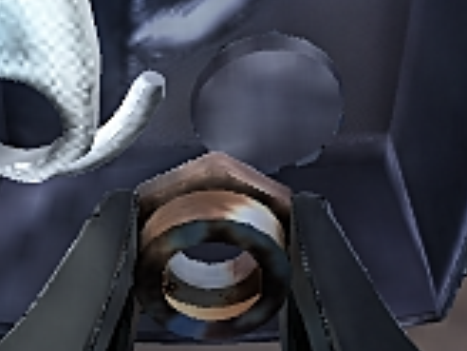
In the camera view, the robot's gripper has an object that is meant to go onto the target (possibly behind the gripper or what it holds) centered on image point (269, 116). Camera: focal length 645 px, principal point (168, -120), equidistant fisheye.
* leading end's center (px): (212, 226)
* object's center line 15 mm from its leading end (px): (212, 279)
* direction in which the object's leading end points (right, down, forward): [0.07, -0.01, 1.00]
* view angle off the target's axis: 37.2°
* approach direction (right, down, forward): [0.03, -0.27, 0.96]
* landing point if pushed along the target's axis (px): (208, 116)
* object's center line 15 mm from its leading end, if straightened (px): (215, 298)
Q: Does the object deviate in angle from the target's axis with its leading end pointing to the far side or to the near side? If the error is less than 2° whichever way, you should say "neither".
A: far side
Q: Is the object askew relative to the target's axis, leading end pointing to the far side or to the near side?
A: far side
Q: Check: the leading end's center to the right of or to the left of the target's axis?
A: left
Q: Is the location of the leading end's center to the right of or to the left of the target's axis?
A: left
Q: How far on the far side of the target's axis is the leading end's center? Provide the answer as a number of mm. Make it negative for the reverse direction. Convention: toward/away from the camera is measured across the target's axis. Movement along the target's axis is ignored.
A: -1.8
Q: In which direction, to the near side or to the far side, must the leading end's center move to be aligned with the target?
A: far side
